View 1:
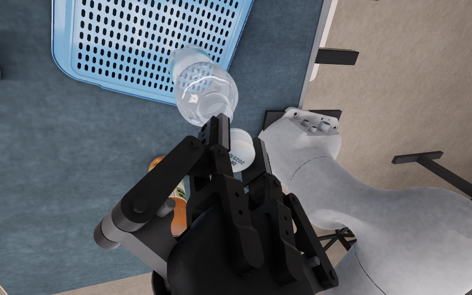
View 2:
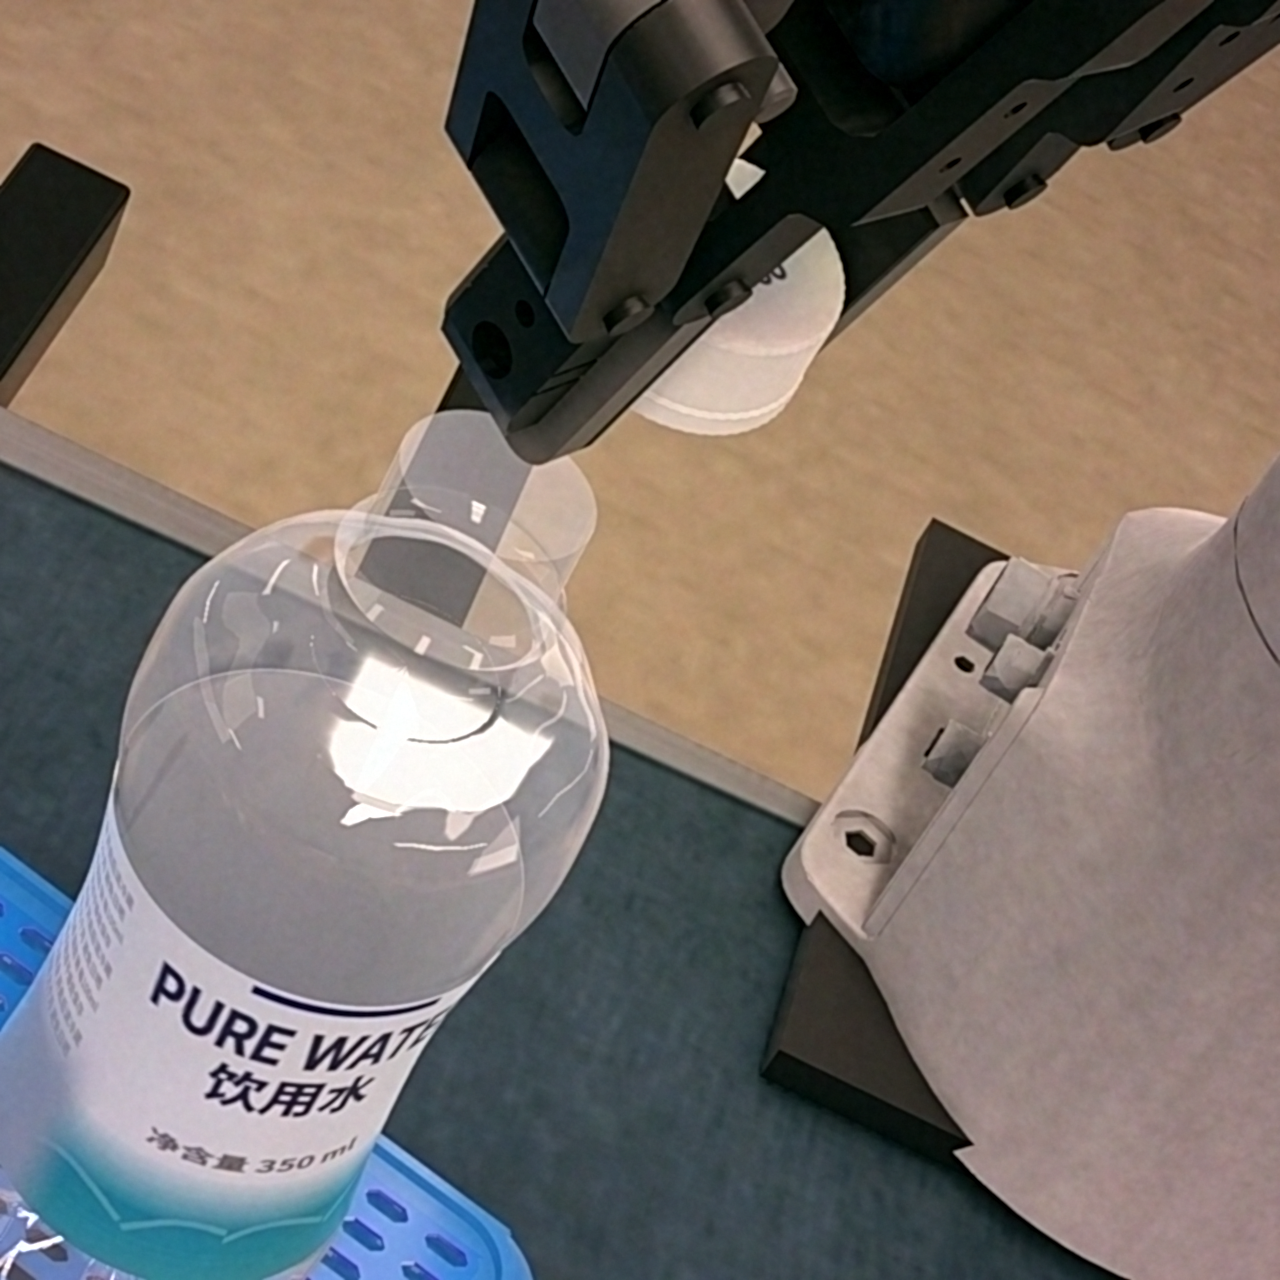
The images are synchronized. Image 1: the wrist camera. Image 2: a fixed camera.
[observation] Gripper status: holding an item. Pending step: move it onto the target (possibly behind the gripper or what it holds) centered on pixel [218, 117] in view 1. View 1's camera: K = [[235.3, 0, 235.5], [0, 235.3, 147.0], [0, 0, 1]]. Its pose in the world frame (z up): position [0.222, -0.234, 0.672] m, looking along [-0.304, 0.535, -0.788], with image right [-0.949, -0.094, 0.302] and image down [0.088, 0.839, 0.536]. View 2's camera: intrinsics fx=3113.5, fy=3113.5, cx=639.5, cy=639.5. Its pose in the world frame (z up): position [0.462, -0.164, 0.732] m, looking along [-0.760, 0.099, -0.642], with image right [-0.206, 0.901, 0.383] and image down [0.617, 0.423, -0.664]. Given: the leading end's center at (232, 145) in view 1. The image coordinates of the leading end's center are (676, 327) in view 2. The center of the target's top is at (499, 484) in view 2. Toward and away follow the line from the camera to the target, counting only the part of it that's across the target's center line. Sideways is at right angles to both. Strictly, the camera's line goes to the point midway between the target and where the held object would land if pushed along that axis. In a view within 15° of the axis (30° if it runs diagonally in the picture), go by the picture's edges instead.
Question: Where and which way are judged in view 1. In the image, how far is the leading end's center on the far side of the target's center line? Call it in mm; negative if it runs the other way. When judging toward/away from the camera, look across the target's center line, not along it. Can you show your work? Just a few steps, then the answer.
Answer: View 1: leading end at (232, 145), target at (218, 117)
View 2: leading end at (676, 327), target at (499, 484)
Let g be the gap along the axis, d the offset away from view 1's camera, and s the offset to the right in view 1
s ≈ -1.1 mm
In view 1 it looks 23.4 mm out along the axis: 0.49 g + 0.87 d + 0.01 s = 23.4
In view 2 it looks 25.0 mm out along the axis: 0.78 g + 0.33 d + 0.53 s = 25.0
Solving: g = 28.1 mm, d = 11.1 mm
Answer: 11.1
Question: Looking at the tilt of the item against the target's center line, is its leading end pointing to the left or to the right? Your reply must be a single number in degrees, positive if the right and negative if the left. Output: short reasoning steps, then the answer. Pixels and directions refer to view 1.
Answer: Leading end at (232, 145)
10 mm back along its center line: (234, 153)
If it were straight, that would be at (236, 152)
The difference has a component of 2.2 px to the left
At about 1.39 px/mm, that's 2.2 / 1.39 = 1.6 mm
Its back end leans asin(1.6 / 10) = 9° that way, so its leading end points to the right
Answer: 9
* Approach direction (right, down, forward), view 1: [-0.30, -0.54, 0.79]
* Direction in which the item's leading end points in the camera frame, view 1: [-0.15, -0.58, 0.80]
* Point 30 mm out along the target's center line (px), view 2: (594, 297)
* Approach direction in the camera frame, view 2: [-0.38, 0.66, 0.64]
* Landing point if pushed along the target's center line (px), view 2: (584, 499)
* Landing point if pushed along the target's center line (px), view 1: (222, 127)
